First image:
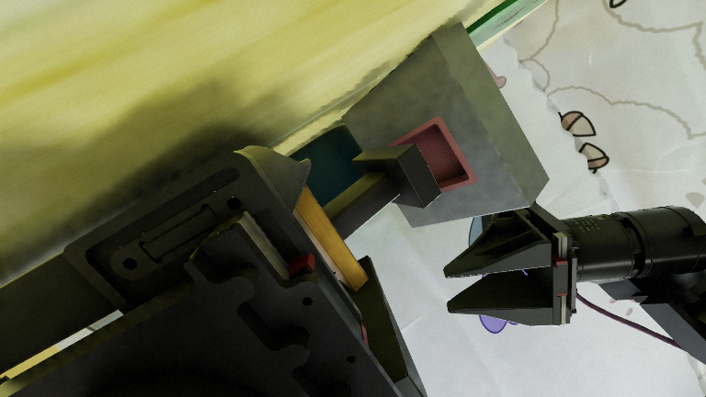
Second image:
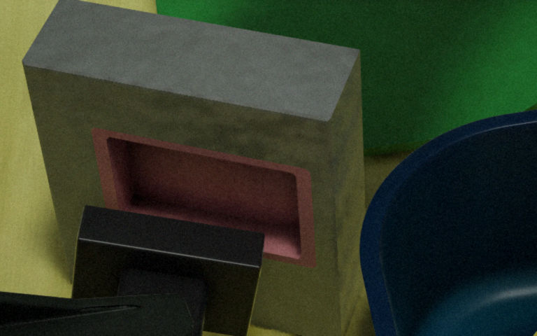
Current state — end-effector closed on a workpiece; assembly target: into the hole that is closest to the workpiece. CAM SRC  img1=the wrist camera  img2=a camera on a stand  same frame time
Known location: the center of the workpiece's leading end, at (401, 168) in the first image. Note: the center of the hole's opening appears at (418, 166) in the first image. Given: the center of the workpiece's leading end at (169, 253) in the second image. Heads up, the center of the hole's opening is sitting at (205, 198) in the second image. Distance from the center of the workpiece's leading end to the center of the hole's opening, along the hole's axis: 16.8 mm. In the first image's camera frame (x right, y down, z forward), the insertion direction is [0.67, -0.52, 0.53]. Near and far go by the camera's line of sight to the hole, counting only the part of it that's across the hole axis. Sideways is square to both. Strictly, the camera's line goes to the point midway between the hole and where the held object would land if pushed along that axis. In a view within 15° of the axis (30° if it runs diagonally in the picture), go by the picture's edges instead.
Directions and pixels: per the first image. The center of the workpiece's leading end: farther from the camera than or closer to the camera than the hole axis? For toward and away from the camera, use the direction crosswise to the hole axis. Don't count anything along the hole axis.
closer
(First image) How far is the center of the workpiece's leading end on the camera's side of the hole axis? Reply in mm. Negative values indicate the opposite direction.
6.1
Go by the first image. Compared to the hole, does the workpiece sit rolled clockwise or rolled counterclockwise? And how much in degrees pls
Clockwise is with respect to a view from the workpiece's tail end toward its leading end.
clockwise, 11°
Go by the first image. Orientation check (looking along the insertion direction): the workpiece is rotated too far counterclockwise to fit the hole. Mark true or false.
False
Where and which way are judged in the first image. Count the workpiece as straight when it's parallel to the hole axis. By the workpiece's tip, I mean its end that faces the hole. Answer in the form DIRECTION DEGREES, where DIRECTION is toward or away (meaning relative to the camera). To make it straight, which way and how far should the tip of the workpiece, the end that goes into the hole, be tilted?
away 14
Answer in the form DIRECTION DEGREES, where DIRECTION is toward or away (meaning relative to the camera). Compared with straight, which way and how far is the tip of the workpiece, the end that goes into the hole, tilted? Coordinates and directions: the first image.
toward 14
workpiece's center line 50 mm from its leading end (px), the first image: (333, 223)
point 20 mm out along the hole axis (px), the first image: (398, 182)
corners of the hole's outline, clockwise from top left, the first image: (376, 156), (436, 122), (470, 179), (404, 199)
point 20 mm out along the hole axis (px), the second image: (180, 250)
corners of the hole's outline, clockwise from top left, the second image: (105, 136), (295, 173), (302, 259), (121, 222)
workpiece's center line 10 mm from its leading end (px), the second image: (165, 280)
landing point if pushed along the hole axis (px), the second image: (190, 210)
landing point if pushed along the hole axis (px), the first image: (418, 155)
